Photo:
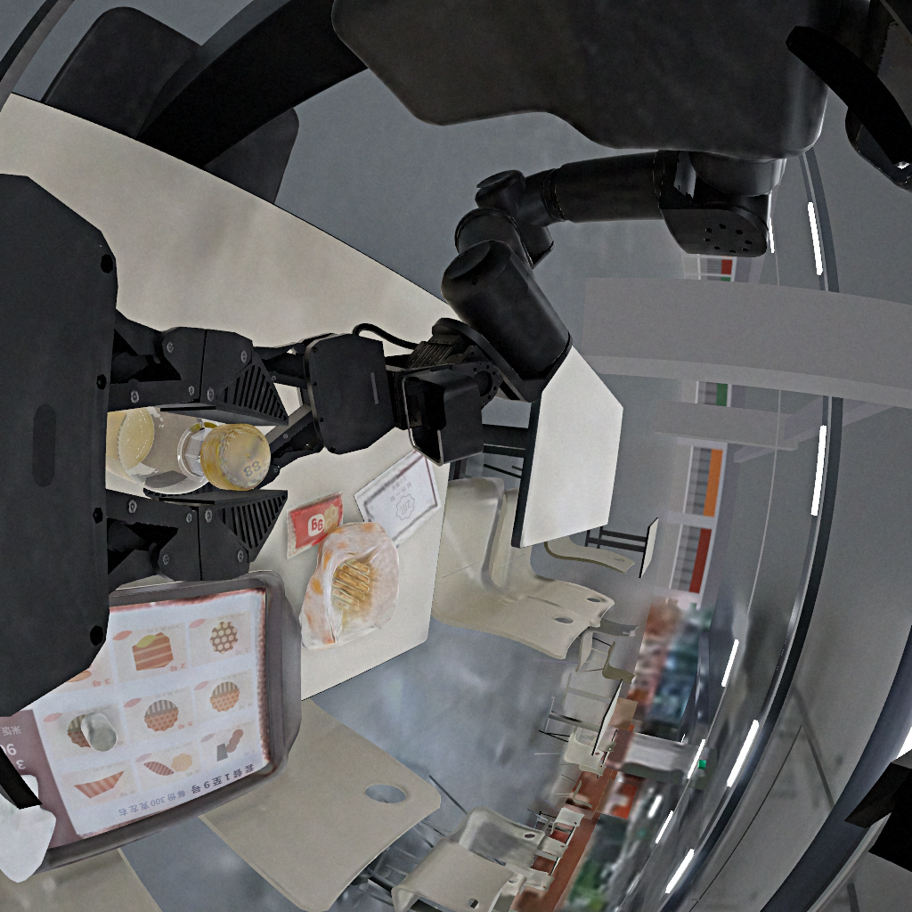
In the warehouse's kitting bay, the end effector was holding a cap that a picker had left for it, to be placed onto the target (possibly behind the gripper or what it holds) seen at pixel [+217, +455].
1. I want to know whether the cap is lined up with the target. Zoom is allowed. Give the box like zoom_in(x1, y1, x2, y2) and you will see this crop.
zoom_in(170, 390, 280, 500)
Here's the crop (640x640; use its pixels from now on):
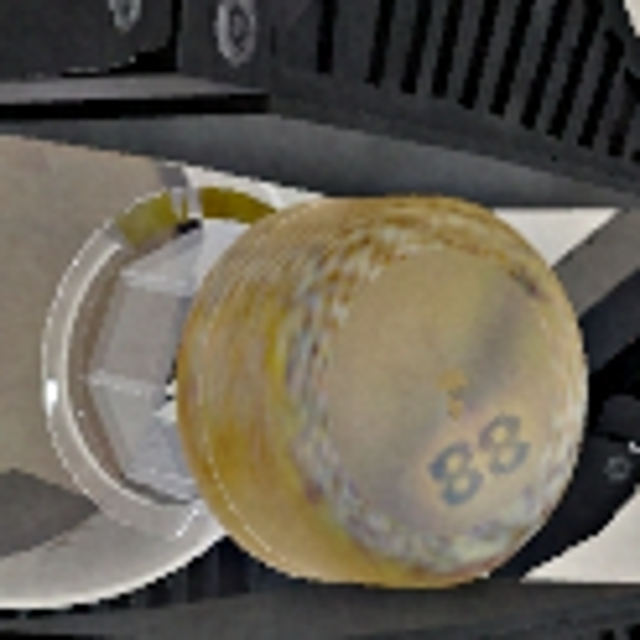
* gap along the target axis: 13.6 mm
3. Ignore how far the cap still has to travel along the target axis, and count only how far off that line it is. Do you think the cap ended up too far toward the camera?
Yes
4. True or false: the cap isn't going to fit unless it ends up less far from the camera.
False
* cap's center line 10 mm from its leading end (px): (397, 390)
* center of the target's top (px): (275, 382)
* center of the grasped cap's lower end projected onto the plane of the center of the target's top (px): (253, 373)
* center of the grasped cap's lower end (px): (331, 389)
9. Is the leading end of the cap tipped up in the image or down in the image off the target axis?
down
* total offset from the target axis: 2.5 mm
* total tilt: 5°
